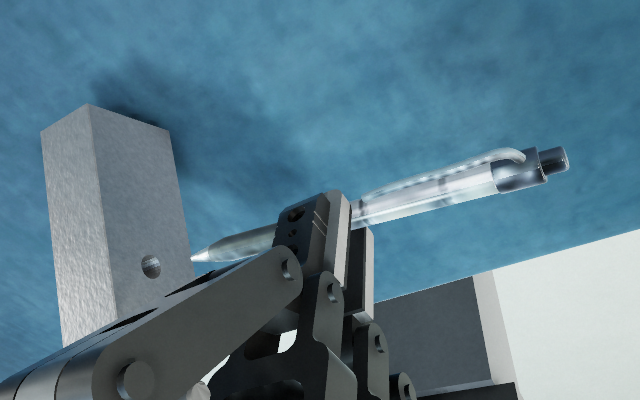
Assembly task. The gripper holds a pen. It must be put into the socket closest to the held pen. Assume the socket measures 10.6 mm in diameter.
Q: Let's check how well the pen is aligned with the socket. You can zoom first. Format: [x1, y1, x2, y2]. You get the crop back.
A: [80, 170, 250, 340]
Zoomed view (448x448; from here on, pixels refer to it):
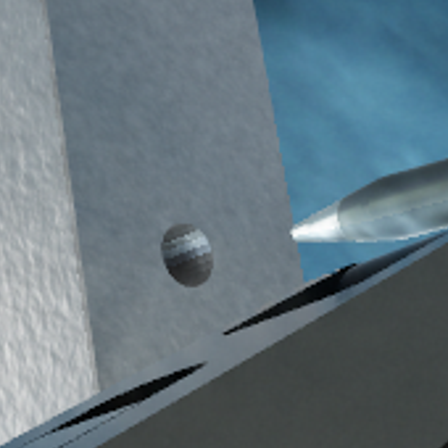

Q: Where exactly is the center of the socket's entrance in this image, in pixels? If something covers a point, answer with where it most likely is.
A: (187, 255)

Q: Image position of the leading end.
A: (298, 233)

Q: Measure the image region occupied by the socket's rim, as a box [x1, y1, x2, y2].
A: [161, 223, 213, 287]

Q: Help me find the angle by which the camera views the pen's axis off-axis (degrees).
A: 43°

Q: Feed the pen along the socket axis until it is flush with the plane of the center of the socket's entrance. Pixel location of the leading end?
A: (203, 269)

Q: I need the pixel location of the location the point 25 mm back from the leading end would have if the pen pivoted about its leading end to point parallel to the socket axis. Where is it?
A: (424, 185)

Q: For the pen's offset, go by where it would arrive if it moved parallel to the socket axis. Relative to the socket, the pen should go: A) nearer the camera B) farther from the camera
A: A

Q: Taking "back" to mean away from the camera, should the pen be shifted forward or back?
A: forward

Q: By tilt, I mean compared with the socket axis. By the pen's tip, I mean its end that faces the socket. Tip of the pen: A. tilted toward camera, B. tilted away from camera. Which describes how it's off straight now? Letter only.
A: B

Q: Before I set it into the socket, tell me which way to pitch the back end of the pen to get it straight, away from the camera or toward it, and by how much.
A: Away from the camera by 8°

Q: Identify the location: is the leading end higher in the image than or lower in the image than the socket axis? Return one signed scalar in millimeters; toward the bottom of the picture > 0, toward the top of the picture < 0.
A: 3.0

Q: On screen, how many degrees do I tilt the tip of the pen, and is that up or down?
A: 4°, down

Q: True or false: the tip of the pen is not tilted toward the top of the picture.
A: False

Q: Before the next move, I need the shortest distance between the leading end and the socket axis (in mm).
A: 3.7 mm
